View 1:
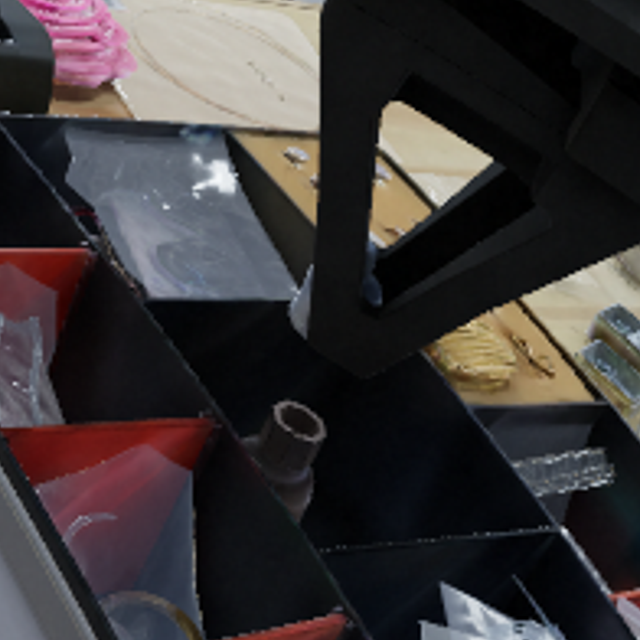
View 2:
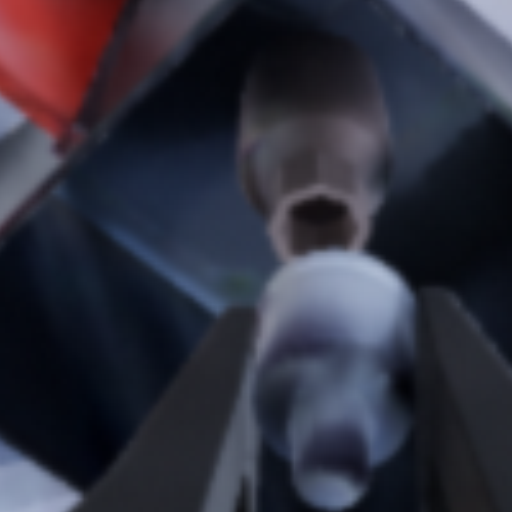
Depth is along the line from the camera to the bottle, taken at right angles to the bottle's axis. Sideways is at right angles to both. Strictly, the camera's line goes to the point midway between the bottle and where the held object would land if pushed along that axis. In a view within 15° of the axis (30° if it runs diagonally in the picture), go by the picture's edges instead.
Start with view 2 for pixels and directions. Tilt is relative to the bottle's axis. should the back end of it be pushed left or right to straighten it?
right
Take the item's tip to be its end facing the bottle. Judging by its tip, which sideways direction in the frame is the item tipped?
Right
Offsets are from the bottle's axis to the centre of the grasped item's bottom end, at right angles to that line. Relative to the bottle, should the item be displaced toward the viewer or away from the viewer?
Away from the viewer
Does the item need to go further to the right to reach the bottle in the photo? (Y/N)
N
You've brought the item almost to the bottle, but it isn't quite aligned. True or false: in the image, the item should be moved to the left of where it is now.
True
